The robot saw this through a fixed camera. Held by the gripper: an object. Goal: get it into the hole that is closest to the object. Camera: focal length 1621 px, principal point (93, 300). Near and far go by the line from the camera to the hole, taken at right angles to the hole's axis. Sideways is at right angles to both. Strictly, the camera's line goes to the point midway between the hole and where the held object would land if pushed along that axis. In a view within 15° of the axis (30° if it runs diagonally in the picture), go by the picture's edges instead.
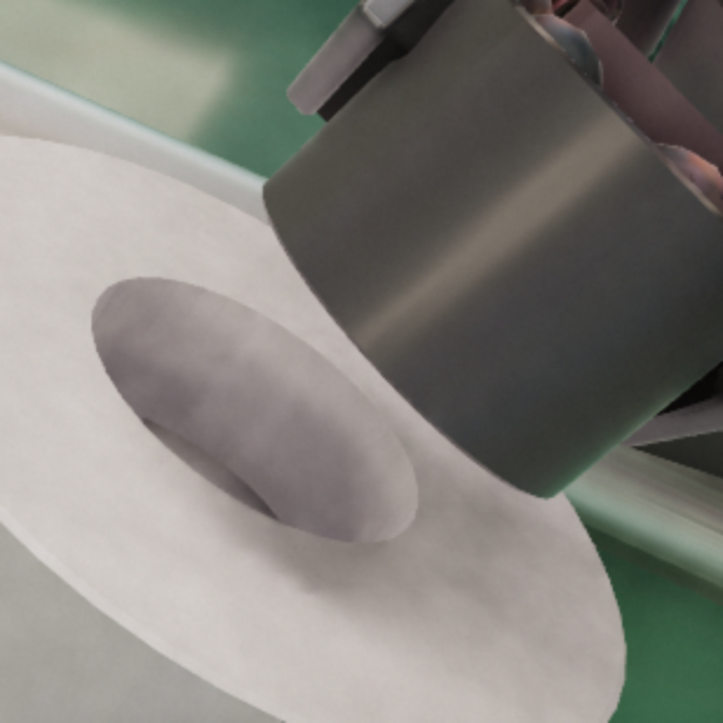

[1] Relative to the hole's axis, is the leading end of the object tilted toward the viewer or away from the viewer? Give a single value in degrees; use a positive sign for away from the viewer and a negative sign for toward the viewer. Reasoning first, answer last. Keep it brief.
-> If it were straight, the object would be seen about 69° from end-on
It's seen about 79° from end-on
Its tail end leans 79 - 69 = 10° away from the viewer, so its leading end points toward the viewer
Answer: -10
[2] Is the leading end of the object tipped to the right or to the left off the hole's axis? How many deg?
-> left, 11°
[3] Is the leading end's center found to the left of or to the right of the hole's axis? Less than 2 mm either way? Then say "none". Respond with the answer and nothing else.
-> right
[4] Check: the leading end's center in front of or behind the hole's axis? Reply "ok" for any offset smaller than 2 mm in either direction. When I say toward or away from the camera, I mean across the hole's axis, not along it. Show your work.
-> Leading end at (407, 335), hole at (257, 401)
Gap along the axis ≈ 22.2 mm
Pushed straight in, it lands at (295, 480)
Its miss has a component of 40.9 px toward the viewer
Scale that way ≈ 3.86 px/mm
Offset = 40.9 / 3.86 = 10.6 mm
Answer: in front
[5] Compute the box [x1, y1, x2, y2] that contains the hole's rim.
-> [91, 277, 418, 542]
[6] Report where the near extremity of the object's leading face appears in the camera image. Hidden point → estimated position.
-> (387, 384)
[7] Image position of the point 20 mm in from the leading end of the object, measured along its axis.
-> (550, 209)
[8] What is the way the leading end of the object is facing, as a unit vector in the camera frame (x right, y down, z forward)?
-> [-0.68, 0.66, 0.32]
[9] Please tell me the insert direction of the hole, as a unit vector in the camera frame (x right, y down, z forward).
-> [-0.49, 0.75, 0.45]
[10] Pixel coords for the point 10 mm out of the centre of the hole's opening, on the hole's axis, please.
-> (303, 339)
